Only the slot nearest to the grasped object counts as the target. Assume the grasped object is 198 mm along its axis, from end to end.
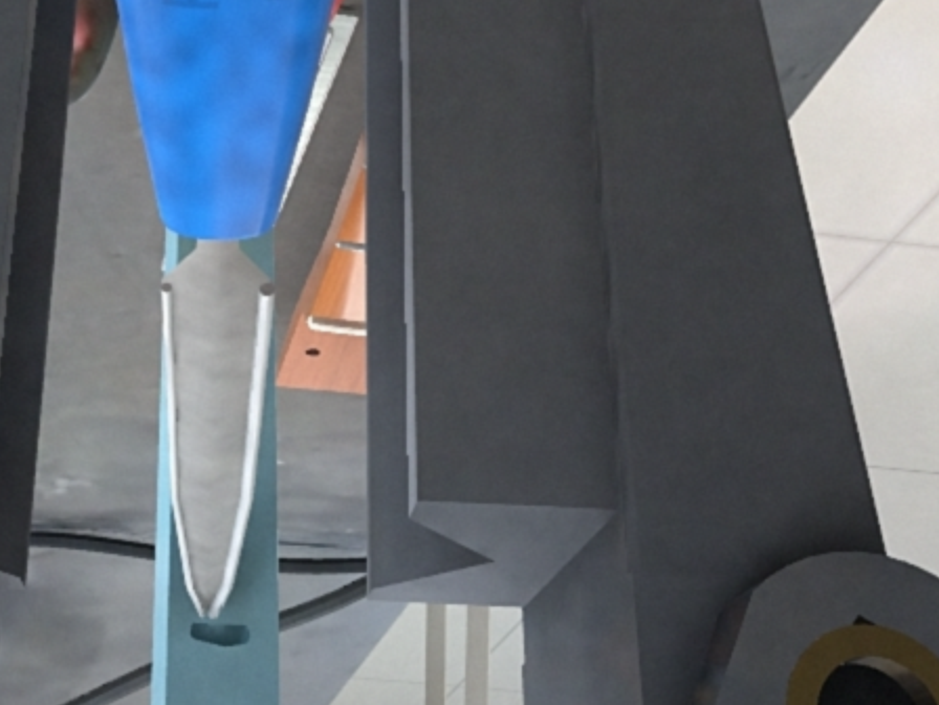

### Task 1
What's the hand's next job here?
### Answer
Swing the grasped object's back end 5° right, pivoting on its leading end. Shift the grasped object 2.5 mm right and 2.0 mm to the near side. Then push it straight in.
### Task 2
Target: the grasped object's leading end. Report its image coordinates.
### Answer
(208, 613)
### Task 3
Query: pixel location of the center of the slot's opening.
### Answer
(220, 635)
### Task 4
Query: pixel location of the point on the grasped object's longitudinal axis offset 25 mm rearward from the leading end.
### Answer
(210, 551)
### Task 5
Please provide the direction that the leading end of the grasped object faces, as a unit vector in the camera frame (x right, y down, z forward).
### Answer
[0.00, 0.61, 0.79]
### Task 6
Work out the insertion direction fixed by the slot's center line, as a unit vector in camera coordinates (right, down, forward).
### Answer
[-0.10, 0.60, 0.79]
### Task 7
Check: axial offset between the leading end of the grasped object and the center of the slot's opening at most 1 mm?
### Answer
Yes
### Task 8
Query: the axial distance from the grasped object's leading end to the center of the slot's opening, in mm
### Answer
0.8 mm
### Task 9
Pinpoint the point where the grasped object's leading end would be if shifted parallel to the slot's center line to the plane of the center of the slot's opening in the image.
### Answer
(208, 615)
